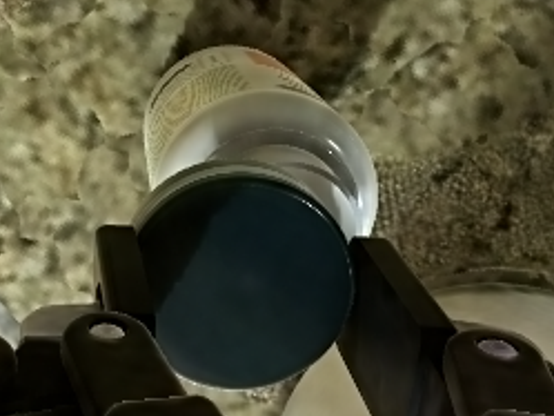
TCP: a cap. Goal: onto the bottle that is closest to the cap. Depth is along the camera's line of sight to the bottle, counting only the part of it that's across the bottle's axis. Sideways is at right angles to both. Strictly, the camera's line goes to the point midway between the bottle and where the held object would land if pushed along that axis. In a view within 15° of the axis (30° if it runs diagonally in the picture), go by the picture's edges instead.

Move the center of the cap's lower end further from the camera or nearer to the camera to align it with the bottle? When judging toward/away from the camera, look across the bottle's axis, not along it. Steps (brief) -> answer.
Leading end at (228, 261), bottle at (283, 236)
Gap along the axis ≈ 18.4 mm
Pushed straight on, it lands at (218, 229)
Its miss has a component of 30.8 px nearer to the camera
Scale that way ≈ 4.61 px/mm
Offset = 30.8 / 4.61 = 6.7 mm
So: further
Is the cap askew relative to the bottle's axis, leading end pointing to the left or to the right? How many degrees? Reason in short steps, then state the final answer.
Leading end at (228, 261)
10 mm back along its center line: (236, 282)
If it were straight, that would be at (235, 282)
The difference has a component of 0.8 px to the right
At about 5.74 px/mm, that's 0.8 / 5.74 = 0.1 mm
Its rear end leans asin(0.1 / 10) = 1° that way, so its leading end points to the left
So: left, 1°
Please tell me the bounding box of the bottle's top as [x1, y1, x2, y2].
[205, 161, 363, 307]
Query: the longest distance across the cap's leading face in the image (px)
219 px
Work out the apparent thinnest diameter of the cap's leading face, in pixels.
200 px
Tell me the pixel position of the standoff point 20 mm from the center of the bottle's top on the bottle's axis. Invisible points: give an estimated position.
(303, 272)
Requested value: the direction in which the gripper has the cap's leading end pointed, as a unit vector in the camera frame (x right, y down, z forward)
[0.05, -0.27, 0.96]
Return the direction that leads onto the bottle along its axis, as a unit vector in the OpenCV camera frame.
[0.07, -0.26, 0.96]
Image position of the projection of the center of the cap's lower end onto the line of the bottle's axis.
(301, 269)
